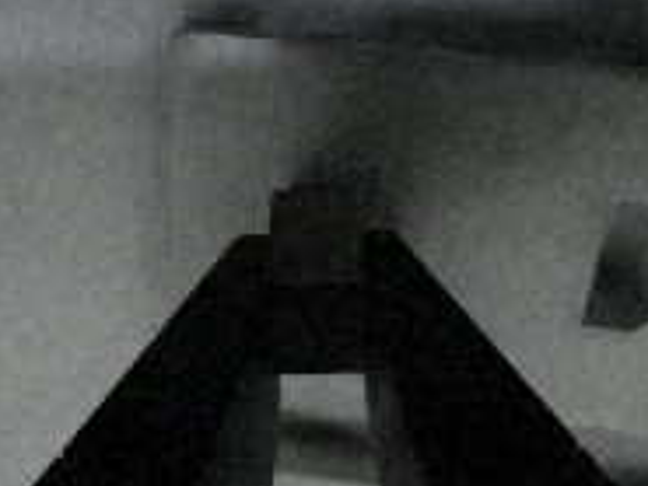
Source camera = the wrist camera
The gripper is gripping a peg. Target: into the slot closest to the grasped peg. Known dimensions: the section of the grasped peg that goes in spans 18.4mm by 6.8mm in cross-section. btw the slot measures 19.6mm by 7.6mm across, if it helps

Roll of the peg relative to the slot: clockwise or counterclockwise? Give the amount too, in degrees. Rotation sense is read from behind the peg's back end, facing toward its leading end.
Counterclockwise, 9 degrees
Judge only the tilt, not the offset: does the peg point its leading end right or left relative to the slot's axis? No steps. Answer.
Left
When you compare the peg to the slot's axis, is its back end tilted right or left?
Right
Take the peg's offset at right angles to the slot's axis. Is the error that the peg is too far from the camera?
Yes
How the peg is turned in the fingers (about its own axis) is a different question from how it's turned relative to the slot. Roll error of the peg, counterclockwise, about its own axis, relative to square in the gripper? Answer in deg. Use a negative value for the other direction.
0
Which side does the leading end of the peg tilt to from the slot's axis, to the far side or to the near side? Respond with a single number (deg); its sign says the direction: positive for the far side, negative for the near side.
6
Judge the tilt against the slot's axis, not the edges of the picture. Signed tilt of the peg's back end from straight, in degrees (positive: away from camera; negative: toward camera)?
-6°
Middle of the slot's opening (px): (346, 231)
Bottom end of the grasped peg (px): (319, 248)
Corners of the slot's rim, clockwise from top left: (326, 158), (384, 165), (366, 299), (311, 292)
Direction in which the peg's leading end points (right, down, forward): [0.07, -0.21, 0.97]
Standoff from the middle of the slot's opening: 1 mm
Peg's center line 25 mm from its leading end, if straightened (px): (300, 347)
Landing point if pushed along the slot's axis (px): (320, 245)
